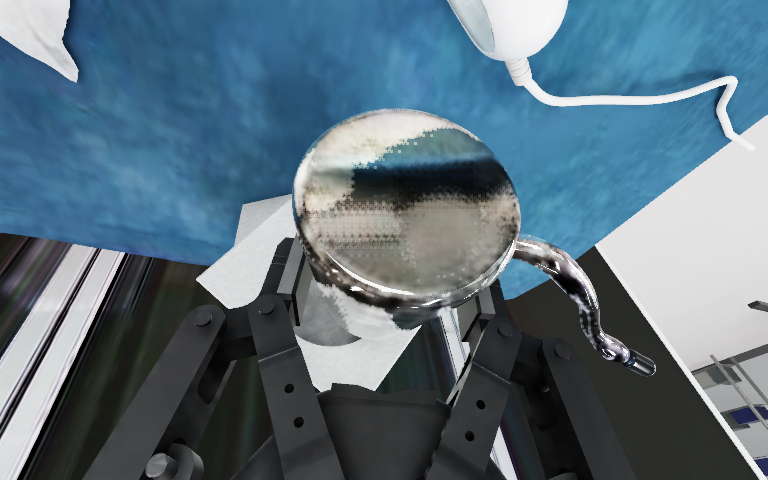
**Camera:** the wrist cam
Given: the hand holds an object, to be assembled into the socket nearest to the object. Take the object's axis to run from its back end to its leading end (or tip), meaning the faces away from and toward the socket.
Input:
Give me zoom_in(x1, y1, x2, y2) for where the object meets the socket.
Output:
zoom_in(220, 70, 600, 450)
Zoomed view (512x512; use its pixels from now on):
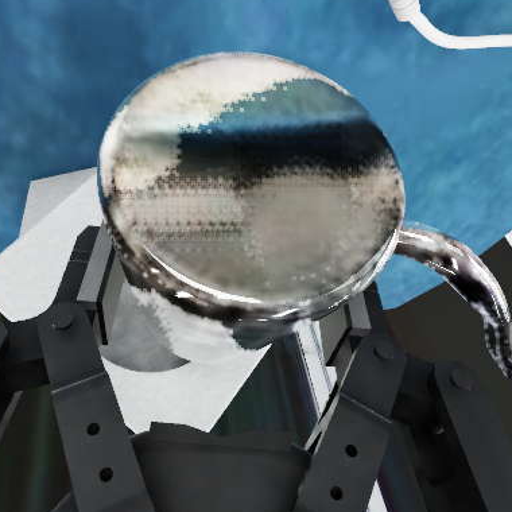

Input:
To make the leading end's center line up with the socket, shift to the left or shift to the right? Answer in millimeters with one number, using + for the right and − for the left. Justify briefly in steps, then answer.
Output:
Leading end at (211, 289), socket at (154, 290)
Gap along the axis ≈ 17.3 mm
Pushed straight in, it lands at (207, 301)
Its miss has a component of 54.1 px to the right
Scale that way ≈ 2.34 px/mm
Offset = 54.1 / 2.34 = 23.1 mm
=> -23.1

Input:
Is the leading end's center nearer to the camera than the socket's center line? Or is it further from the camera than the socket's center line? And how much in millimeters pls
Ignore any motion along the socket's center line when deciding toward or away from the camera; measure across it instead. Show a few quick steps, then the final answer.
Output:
Leading end at (211, 289), socket at (154, 290)
Gap along the axis ≈ 17.3 mm
Pushed straight in, it lands at (207, 301)
Its miss has a component of 2.8 px nearer to the camera
Scale that way ≈ 2.26 px/mm
Offset = 2.8 / 2.26 = 1.2 mm
=> nearer, 1.2 mm
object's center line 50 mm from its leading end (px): (230, 234)
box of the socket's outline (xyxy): [72, 219, 231, 371]
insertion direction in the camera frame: [-0.13, 0.44, 0.89]
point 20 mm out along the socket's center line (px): (154, 273)
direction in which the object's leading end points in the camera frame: [-0.13, 0.44, 0.89]
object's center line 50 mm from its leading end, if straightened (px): (231, 235)
